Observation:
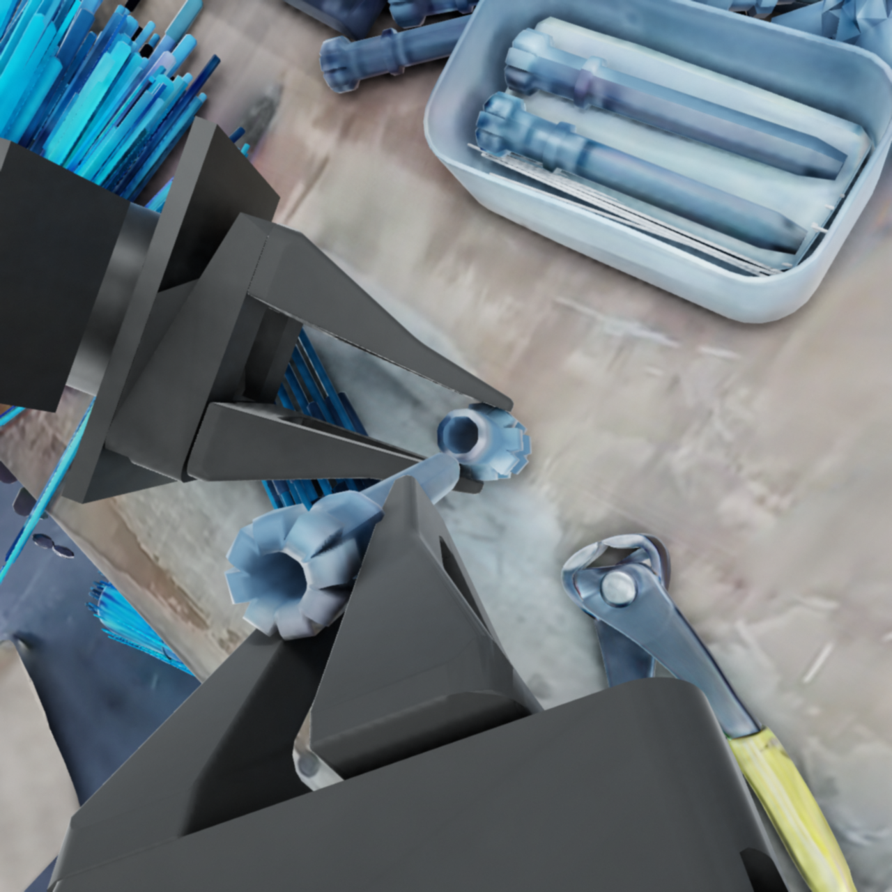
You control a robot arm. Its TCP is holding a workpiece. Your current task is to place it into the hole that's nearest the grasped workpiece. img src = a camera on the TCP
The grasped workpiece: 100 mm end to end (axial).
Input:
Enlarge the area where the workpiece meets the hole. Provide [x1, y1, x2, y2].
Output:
[360, 360, 520, 520]
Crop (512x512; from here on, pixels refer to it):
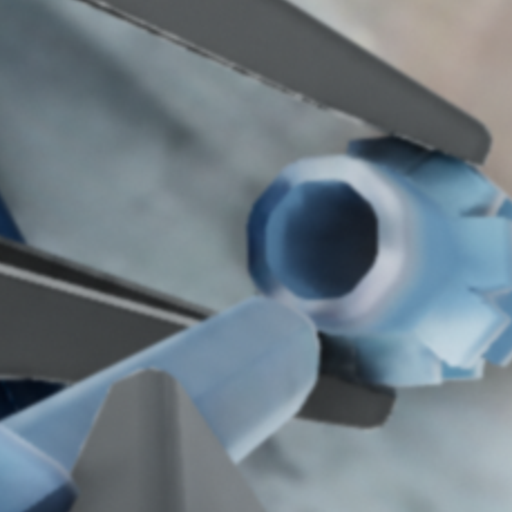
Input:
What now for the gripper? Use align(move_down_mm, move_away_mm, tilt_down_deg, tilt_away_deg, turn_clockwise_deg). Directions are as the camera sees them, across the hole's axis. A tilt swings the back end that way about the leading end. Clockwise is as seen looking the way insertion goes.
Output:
align(-9.3, 2.2, -10, 12, 0)
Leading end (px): (279, 344)
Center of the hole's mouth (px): (321, 239)
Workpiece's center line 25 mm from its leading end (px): (199, 396)
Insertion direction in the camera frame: [0.39, 0.10, 0.91]
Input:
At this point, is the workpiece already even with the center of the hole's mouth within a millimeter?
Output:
No
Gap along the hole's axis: 0.87 cm
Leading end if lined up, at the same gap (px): (281, 228)
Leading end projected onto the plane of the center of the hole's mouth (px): (319, 351)
